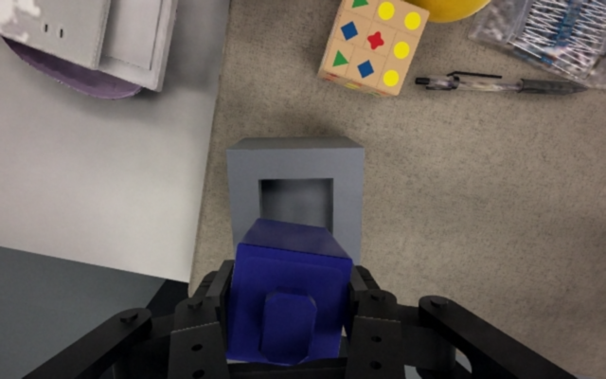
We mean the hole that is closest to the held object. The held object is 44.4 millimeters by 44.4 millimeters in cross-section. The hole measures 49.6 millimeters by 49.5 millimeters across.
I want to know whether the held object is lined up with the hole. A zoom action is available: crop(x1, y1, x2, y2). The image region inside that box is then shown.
crop(110, 19, 470, 379)
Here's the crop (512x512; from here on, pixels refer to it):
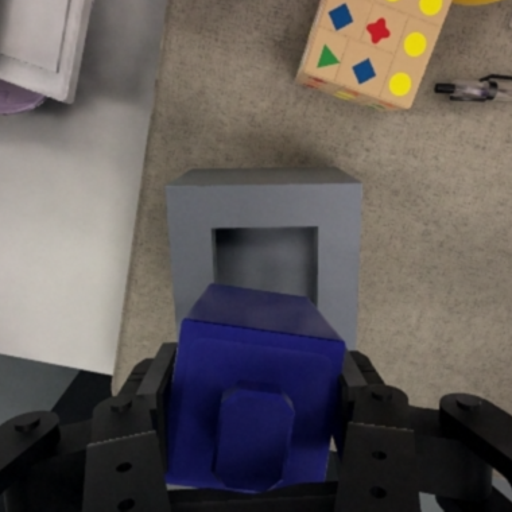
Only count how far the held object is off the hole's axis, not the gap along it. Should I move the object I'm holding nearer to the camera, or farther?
I should move it nearer.
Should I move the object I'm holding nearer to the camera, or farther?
I should move it nearer.
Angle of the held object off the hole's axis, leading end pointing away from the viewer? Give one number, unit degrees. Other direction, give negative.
+14
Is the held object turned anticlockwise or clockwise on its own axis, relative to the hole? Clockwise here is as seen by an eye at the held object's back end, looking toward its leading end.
clockwise
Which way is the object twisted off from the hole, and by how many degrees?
Clockwise, 10°
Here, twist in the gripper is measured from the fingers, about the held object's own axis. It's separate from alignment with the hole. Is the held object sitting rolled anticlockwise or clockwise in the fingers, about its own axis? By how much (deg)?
clockwise, 10°
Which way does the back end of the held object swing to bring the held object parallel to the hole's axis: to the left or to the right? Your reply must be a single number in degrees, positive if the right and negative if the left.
-1
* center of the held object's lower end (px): [252, 339]
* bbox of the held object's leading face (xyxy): [194, 282, 309, 395]
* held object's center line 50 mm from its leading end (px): [252, 377]
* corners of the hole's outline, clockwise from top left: [210, 227], [318, 225], [317, 324], [215, 327]
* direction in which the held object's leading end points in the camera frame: [-0.05, -0.03, 1.00]
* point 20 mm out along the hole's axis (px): [266, 293]
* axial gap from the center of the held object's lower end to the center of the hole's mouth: 21.1 mm
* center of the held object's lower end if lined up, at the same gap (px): [266, 294]
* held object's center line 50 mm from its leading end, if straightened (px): [248, 411]
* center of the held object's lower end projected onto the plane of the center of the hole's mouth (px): [253, 319]
